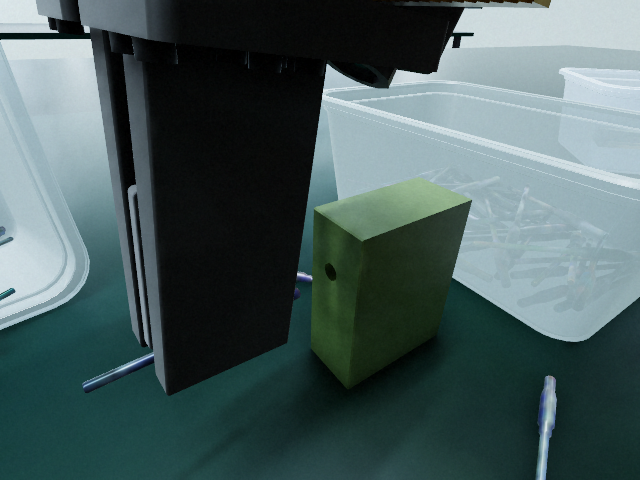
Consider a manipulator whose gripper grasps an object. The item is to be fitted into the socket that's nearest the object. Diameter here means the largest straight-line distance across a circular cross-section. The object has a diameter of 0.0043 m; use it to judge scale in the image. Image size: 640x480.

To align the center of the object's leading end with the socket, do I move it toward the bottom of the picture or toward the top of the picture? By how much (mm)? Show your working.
Leading end at (297, 292), socket at (330, 271)
Gap along the axis ≈ 11.2 mm
Pushed straight in, it lands at (331, 278)
Its miss has a component of 6.3 px toward the bottom of the picture
Scale that way ≈ 3.55 px/mm
Offset = 6.3 / 3.55 = 1.8 mm
Answer: 1.8 mm up
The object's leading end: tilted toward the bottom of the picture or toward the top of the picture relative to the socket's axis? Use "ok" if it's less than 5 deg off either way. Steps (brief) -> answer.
Leading end at (297, 292)
50 mm back along its center line: (90, 385)
If it were straight, that would be at (88, 379)
The difference has a component of 5.8 px toward the bottom of the picture
At about 5.11 px/mm, that's 5.8 / 5.11 = 1.1 mm
Its back end leans asin(1.1 / 50) = 1° that way, so its leading end points toward the top of the picture
Answer: ok
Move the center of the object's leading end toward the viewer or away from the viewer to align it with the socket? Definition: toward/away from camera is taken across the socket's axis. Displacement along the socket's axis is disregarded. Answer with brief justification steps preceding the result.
Leading end at (297, 292), socket at (330, 271)
Gap along the axis ≈ 11.2 mm
Pushed straight in, it lands at (331, 278)
Its miss has a component of 1.6 px away from the viewer
Scale that way ≈ 1.77 px/mm
Offset = 1.6 / 1.77 = 0.9 mm
Answer: Toward
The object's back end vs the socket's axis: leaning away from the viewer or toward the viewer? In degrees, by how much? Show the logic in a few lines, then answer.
If it were straight, the object would be seen about 65° from end-on
It's seen about 61° from end-on
Its back end leans 65 - 61 = 4° toward the viewer, so its leading end points away from the viewer
Answer: 4 deg toward
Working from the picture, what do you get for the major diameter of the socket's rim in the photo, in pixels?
19
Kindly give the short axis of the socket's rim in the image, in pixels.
10
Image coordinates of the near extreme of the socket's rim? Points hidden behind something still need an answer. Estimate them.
(335, 270)
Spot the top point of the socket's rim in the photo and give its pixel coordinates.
(326, 263)
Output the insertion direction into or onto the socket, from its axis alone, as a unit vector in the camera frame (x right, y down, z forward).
[0.81, -0.28, 0.51]
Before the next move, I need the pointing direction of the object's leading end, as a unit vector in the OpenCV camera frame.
[0.77, -0.28, 0.57]
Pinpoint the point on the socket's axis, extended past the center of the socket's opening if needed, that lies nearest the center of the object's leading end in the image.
(296, 285)
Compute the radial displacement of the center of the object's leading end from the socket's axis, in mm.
2.0
